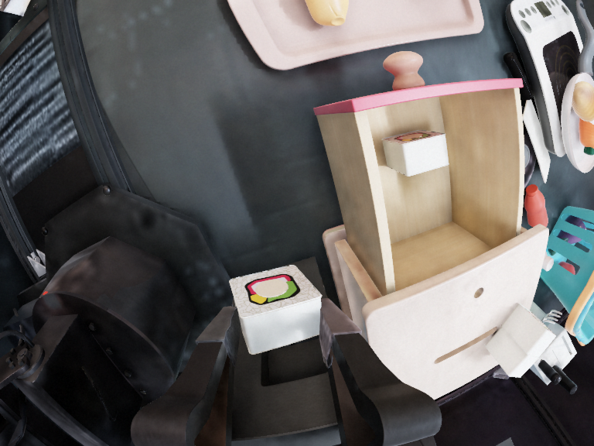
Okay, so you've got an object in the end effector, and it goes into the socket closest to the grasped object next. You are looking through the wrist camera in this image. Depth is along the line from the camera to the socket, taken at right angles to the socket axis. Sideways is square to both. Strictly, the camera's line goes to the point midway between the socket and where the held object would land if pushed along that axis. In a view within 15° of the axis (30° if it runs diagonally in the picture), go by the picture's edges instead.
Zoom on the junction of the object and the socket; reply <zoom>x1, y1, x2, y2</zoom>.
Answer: <zoom>190, 250, 360, 420</zoom>
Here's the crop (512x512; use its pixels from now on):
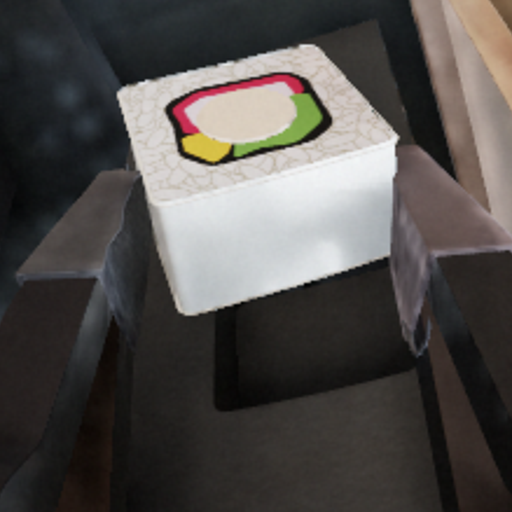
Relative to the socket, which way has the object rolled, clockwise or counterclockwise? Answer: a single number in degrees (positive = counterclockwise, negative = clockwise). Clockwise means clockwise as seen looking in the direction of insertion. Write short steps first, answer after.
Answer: Across its leading end, its midline runs from (156, 248) to (361, 191)
Matched to the socket, that would run from (154, 228) to (370, 209)
So it's rolled about 17° counterclockwise
=> +17
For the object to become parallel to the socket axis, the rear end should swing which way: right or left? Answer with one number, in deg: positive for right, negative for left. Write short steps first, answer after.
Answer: Leading end at (261, 220)
20 mm back along its center line: (247, 123)
If it were straight, that would be at (221, 134)
The difference has a component of 28.2 px right
At about 6.29 px/mm, that's 28.2 / 6.29 = 4.5 mm
Its rear end leans asin(4.5 / 20) = 13° that way, so its leading end points left
=> -13
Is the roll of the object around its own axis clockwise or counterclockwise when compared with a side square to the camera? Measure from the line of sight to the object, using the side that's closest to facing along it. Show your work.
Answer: Across its leading end, its midline runs from (156, 248) to (361, 191)
Square to the camera, that would run from (154, 233) to (368, 204)
So it's rolled about 12° counterclockwise
=> Counterclockwise
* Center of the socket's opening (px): (307, 314)
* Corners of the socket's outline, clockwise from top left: (214, 267), (388, 222), (422, 367), (213, 414)
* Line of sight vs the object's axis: 51 deg
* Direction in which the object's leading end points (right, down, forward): [0.08, 0.95, 0.30]
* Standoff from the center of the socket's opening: 27.4 mm
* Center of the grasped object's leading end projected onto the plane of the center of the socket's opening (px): (307, 314)
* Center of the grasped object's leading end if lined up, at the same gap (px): (261, 221)
